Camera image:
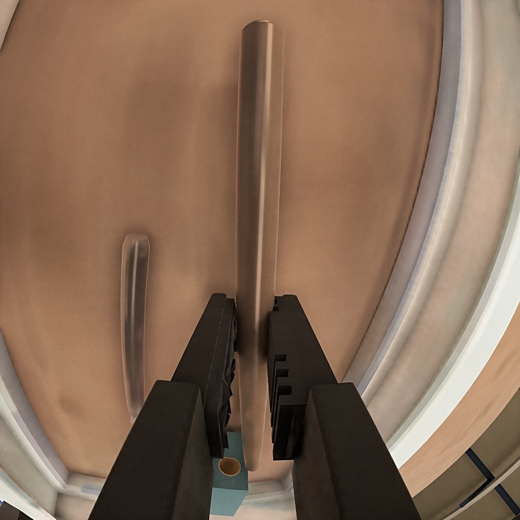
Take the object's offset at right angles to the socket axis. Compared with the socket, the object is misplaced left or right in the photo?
Right

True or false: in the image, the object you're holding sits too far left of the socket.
False

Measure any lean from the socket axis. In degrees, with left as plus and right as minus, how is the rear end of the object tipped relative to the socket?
+11°
